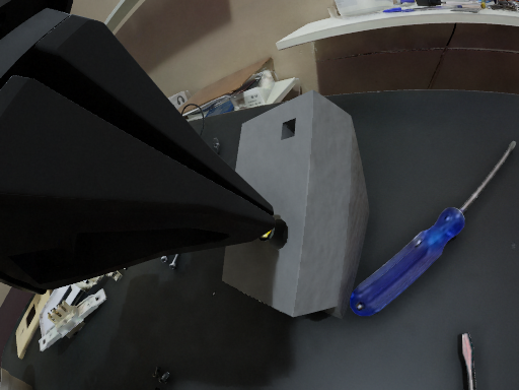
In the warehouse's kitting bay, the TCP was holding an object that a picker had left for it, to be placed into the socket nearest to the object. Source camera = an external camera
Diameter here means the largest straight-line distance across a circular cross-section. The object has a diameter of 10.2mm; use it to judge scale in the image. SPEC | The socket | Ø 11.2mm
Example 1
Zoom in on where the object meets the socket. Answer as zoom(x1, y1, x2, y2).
zoom(210, 170, 320, 280)
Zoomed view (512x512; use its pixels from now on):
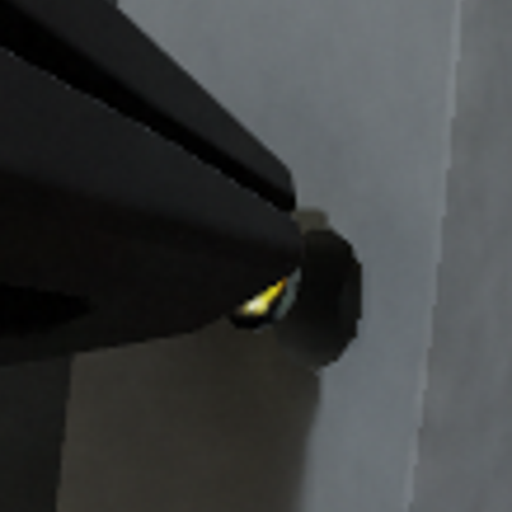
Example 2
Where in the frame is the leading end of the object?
(270,268)
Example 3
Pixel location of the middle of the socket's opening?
(314,298)
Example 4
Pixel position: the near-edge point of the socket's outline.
(363,304)
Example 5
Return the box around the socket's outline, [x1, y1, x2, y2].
[270, 228, 363, 369]
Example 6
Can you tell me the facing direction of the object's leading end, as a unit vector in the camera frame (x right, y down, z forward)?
[0.81, 0.16, 0.56]
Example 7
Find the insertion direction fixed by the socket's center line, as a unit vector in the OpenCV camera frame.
[0.80, 0.17, 0.57]
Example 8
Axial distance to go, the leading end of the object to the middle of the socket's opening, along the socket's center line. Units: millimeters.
1.9 mm
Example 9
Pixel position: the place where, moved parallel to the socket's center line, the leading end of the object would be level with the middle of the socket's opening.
(289,270)
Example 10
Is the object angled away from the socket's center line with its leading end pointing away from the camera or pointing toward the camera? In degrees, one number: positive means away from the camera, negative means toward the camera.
-1
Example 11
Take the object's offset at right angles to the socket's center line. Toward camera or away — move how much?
3.5 mm toward the camera.
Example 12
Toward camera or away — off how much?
3.5 mm away from the camera.
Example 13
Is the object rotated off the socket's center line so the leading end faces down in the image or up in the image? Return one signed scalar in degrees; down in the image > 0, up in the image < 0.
-1
